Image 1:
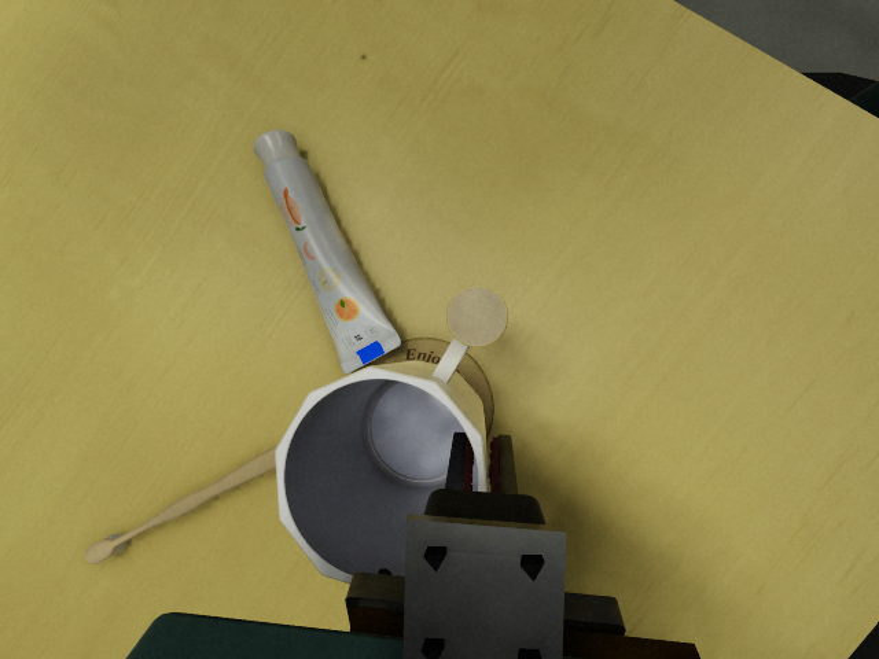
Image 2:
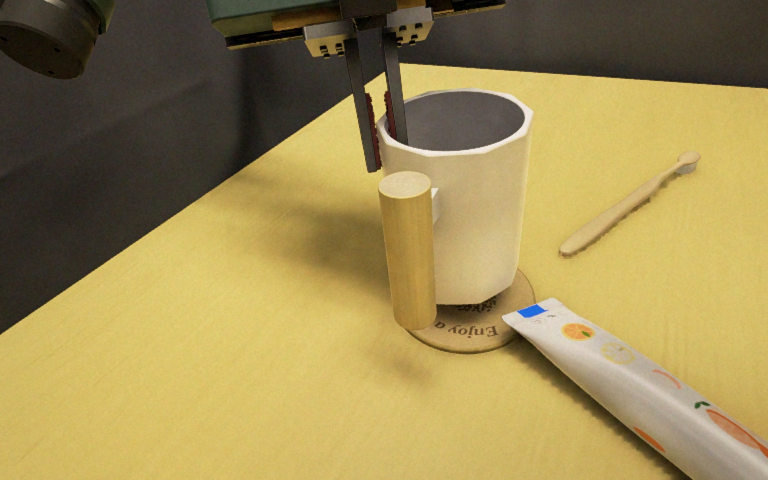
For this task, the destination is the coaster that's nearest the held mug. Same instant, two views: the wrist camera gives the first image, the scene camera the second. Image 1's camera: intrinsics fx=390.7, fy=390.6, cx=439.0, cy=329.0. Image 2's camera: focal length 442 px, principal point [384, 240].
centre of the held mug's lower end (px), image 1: [421, 426]
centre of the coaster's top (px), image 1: [422, 407]
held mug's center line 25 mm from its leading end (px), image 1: [414, 434]
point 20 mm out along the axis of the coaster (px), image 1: [417, 412]
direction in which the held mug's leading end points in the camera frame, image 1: [0.11, 0.06, 0.99]
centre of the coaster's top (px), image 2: [462, 292]
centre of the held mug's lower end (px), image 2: [455, 260]
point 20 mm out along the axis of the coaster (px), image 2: [462, 272]
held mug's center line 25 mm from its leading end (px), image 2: [454, 232]
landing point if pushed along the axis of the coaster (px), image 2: [455, 285]
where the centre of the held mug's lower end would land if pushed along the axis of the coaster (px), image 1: [427, 419]

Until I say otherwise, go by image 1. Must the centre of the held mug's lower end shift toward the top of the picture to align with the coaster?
yes

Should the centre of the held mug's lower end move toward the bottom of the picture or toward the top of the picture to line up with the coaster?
up

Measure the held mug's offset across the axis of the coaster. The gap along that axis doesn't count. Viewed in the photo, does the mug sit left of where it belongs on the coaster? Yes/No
No

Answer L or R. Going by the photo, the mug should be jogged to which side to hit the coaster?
L

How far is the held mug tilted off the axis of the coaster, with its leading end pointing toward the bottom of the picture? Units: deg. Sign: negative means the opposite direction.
+1
